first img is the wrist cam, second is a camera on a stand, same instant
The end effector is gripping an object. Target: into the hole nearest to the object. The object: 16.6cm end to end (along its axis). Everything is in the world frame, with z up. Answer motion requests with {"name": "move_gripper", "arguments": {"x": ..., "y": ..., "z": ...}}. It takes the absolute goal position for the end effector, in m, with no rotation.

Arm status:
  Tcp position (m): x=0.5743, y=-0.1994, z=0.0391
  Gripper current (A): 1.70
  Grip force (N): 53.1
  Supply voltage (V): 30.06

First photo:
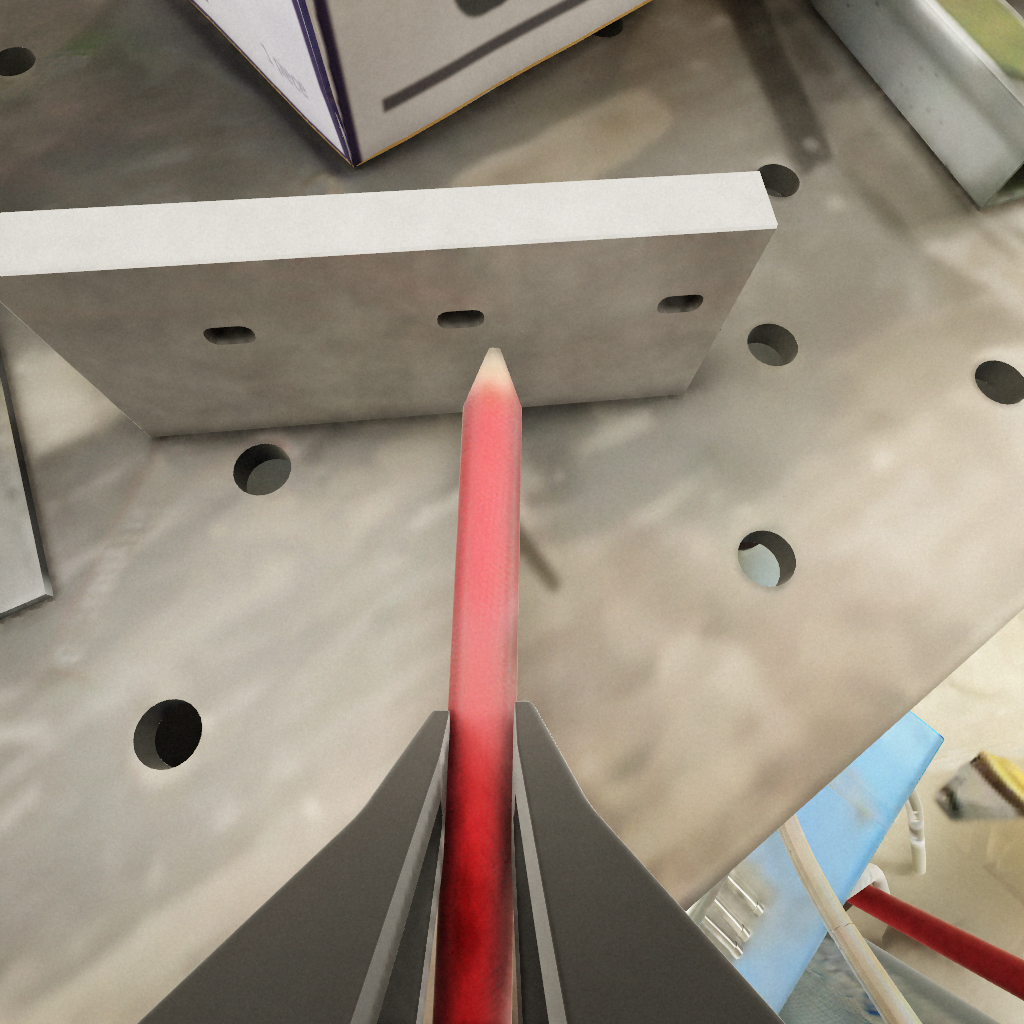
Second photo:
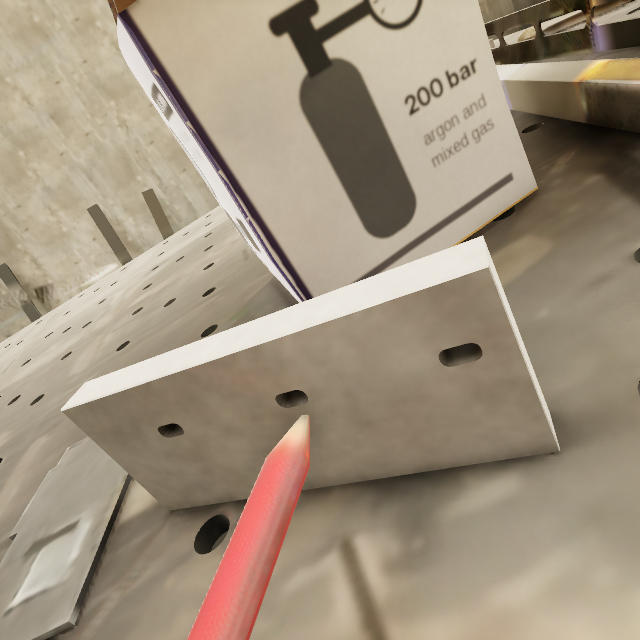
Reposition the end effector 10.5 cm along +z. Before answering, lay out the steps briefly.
Now at x=0.5743, y=-0.1994, z=0.0391
Move by x=0.0000, y=0.0000, z=0.1050
x: 0.5743 + 0.0000 = 0.5743
y: -0.1994 + 0.0000 = -0.1994
z: 0.0391 + 0.1050 = 0.1441
Answer: {"name": "move_gripper", "arguments": {"x": 0.5743, "y": -0.1994, "z": 0.1441}}
